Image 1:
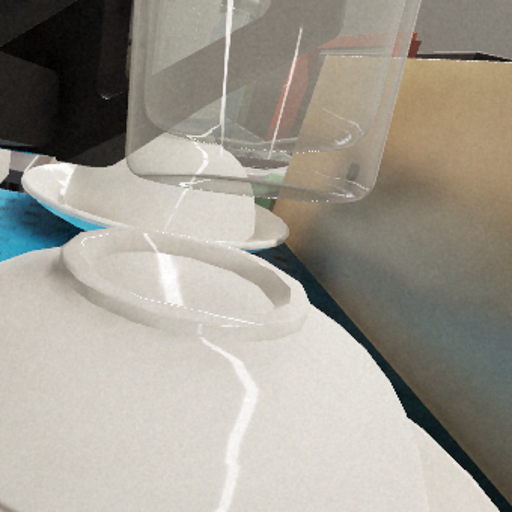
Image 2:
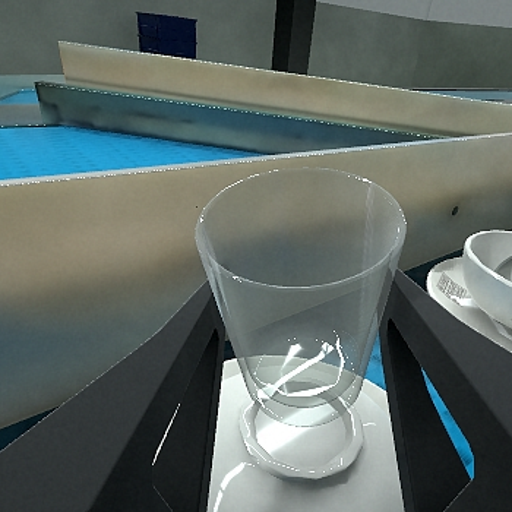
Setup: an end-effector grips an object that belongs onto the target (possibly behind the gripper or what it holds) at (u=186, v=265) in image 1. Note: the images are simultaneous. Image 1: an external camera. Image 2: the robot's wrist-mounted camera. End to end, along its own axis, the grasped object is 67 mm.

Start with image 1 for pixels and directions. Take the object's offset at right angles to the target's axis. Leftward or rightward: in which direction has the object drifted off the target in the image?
Rightward
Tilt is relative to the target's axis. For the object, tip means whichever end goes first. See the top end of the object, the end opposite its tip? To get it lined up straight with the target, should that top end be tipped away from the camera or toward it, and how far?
Toward the camera, 13 degrees.
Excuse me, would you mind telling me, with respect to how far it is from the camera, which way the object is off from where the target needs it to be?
Too near the camera
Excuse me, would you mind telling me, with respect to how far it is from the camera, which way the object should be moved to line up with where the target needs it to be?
Farther from the camera
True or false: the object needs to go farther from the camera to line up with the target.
True
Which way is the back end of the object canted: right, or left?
It's canted left.
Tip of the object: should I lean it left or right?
Left.
